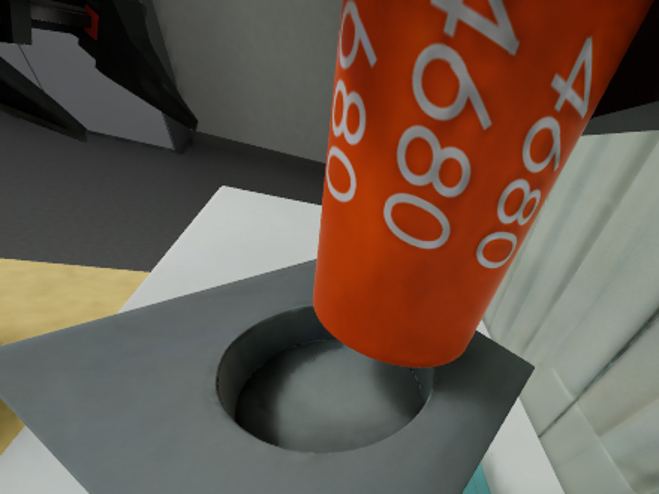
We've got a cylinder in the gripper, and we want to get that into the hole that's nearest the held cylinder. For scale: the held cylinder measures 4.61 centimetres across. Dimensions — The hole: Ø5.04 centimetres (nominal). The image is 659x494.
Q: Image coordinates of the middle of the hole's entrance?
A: (340, 363)
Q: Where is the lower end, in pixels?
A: (398, 315)
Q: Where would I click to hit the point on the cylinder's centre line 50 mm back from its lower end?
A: (462, 115)
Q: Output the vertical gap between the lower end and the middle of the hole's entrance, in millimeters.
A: 7.2 mm
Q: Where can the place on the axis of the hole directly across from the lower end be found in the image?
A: (340, 344)
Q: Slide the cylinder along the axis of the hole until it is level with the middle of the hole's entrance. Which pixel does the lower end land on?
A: (395, 332)
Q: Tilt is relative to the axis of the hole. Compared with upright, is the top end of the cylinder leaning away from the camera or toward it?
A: away
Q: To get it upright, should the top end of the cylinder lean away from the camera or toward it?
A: toward
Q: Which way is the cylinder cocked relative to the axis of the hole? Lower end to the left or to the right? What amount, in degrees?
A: left, 6.8°
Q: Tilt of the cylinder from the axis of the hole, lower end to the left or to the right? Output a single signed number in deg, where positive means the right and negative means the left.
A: -6.8
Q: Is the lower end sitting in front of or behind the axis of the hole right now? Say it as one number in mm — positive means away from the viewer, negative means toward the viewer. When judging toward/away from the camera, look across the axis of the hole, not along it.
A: 15.2
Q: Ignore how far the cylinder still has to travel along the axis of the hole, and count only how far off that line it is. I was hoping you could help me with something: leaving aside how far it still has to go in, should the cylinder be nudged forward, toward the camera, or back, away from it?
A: forward
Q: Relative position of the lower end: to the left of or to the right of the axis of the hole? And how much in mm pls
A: right, 14.3 mm
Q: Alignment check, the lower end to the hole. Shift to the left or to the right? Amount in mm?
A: left, 14.3 mm
